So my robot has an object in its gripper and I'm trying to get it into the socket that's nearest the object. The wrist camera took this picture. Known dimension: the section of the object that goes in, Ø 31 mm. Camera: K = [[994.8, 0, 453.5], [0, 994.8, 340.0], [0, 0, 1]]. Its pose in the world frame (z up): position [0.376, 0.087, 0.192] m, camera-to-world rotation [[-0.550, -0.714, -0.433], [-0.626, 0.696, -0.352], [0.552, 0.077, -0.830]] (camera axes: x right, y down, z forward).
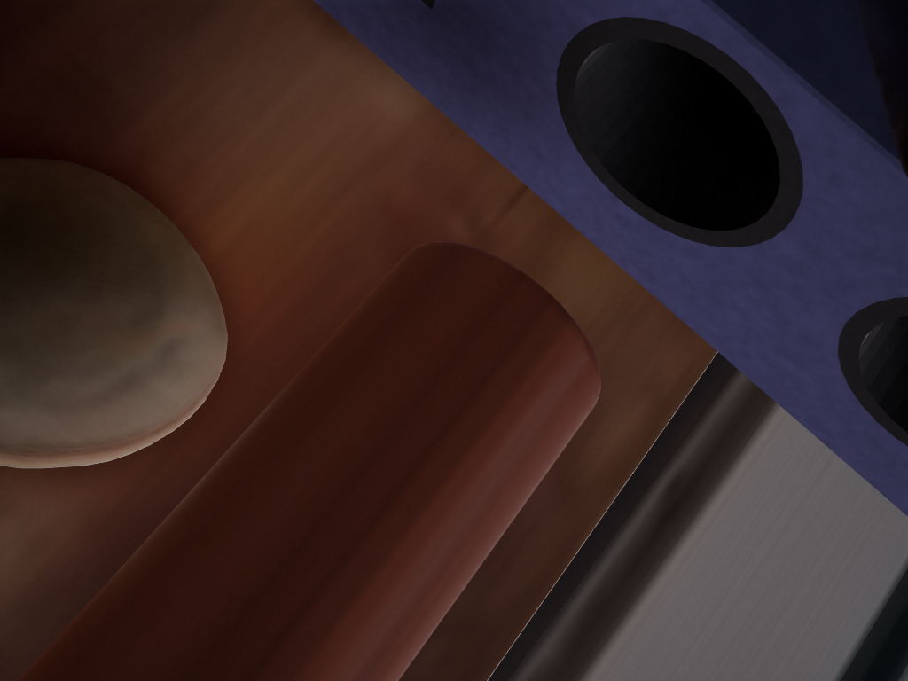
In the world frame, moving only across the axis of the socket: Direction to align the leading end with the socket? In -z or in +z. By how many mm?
+z, 6.0 mm
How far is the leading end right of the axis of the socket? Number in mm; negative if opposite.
-0.5
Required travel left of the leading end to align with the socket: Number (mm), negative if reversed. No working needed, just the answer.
-0.5
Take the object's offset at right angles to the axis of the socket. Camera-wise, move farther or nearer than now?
Nearer
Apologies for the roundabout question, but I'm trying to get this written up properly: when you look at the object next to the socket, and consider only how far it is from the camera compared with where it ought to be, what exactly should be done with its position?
Move it closer to the camera
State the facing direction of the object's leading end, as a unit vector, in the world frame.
[-0.01, -1.00, -0.09]
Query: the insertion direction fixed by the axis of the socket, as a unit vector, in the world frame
[0.00, -1.00, 0.00]
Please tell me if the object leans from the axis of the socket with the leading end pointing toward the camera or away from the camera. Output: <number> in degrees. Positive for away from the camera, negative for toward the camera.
+5
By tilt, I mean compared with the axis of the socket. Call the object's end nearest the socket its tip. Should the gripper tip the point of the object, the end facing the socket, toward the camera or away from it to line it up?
Toward the camera
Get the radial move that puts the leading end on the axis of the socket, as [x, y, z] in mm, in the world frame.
[2.8, 0.0, 6.0]
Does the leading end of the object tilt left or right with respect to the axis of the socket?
left
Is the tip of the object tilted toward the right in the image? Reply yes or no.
no
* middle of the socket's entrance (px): (671, 140)
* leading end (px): (502, 326)
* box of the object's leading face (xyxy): [406, 235, 606, 408]
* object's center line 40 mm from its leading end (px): (304, 572)
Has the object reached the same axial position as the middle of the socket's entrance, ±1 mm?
no
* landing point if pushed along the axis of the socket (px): (649, 160)
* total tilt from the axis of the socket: 5°
